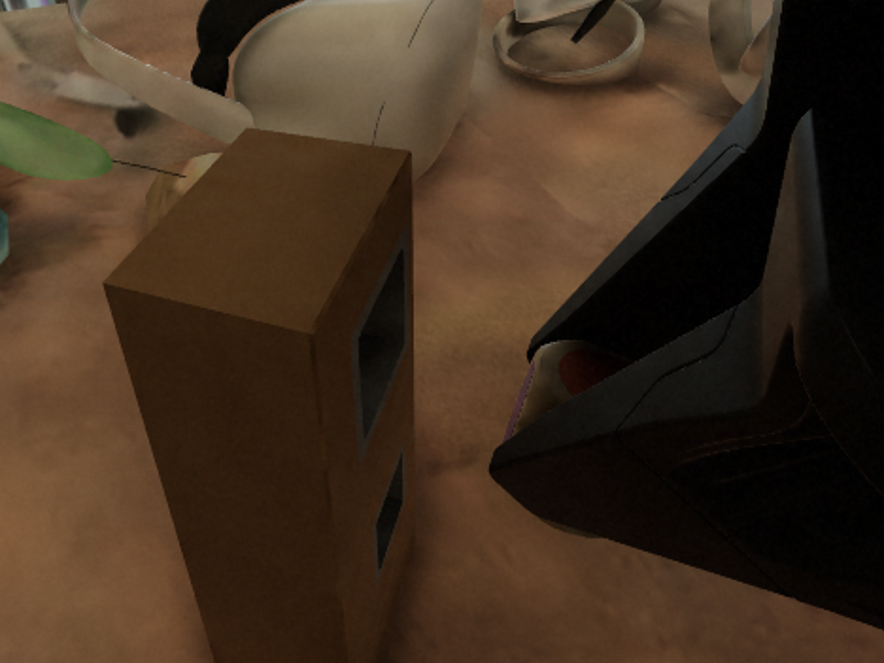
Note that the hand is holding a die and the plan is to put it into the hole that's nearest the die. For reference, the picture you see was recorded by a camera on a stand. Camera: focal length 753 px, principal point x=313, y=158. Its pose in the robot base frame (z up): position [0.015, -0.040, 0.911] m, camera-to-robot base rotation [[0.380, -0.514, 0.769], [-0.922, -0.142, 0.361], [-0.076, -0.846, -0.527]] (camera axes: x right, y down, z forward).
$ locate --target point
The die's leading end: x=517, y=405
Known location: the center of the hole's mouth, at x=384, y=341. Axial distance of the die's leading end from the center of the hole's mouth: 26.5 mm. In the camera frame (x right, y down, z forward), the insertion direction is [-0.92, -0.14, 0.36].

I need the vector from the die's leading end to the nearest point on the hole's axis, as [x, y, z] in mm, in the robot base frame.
[12.2, 0.0, -5.9]
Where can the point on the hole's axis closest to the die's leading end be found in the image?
x=527, y=375
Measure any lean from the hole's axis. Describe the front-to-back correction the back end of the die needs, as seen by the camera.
Leaning toward the camera
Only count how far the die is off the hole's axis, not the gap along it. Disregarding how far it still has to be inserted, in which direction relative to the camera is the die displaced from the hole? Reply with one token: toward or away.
toward
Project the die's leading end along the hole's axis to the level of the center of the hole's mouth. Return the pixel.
x=361, y=366
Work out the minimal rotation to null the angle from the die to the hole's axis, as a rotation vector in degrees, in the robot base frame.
[-12, 0, 2]
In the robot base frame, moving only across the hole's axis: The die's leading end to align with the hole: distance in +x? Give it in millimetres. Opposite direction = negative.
12.2
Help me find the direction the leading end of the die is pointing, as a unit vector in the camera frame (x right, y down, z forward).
[-0.90, -0.33, 0.28]
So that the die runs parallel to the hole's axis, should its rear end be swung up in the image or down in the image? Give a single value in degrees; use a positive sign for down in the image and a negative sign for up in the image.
-10
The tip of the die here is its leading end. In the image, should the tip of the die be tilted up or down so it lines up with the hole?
down
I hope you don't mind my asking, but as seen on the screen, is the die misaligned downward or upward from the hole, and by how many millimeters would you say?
Downward, 5.2 mm
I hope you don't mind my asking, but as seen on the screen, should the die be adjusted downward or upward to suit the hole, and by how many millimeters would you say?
Upward, 5.2 mm
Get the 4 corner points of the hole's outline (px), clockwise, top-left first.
x=403, y=243, x=405, y=342, x=364, y=443, x=357, y=339
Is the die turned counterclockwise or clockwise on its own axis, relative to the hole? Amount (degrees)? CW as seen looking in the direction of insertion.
Clockwise, 10°
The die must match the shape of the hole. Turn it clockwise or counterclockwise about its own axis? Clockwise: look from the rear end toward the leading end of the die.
Counterclockwise
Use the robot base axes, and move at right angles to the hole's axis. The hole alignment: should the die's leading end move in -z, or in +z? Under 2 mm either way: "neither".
-z
